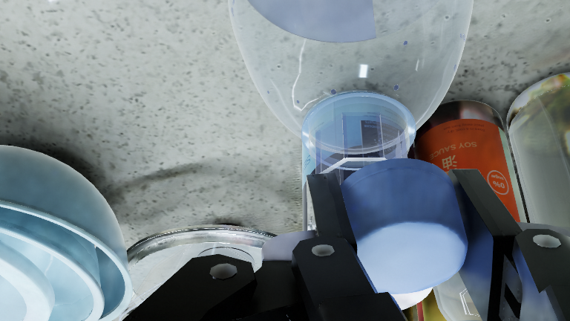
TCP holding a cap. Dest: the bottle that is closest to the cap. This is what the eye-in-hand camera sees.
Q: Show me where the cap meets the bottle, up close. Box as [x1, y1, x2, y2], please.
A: [270, 21, 570, 321]
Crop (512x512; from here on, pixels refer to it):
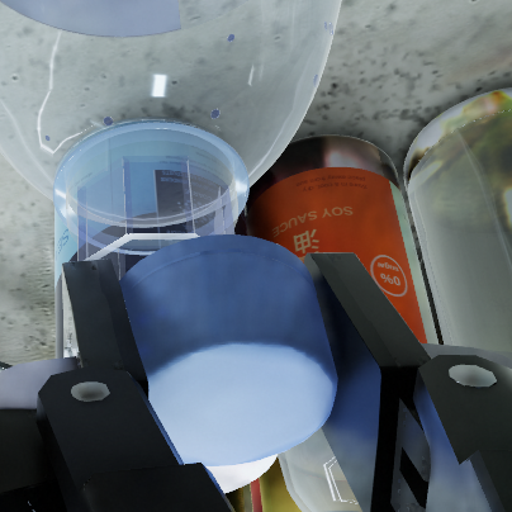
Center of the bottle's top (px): (156, 282)
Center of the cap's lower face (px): (210, 305)
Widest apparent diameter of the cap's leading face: 207 px
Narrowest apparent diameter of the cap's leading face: 133 px
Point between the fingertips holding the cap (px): (204, 317)
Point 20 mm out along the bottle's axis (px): (164, 399)
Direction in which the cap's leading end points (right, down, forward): [-0.03, -0.71, 0.70]
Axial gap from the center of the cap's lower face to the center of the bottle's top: 3.6 mm
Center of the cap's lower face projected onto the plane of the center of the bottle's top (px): (208, 285)
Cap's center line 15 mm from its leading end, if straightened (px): (219, 394)

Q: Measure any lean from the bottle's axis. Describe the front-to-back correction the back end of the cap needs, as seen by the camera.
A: Leaning away from the camera

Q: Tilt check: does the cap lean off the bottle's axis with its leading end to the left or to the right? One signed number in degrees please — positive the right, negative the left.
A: -4

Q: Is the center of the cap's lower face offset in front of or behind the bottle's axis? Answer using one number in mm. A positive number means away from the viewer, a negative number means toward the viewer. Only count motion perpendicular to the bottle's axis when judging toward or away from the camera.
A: 1.9

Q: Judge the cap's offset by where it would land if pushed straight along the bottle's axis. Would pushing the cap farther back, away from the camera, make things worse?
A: Yes

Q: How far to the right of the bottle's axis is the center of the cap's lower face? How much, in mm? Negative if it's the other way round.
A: 7.6

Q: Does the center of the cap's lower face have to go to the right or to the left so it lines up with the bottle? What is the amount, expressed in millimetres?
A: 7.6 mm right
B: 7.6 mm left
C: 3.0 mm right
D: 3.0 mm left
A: B
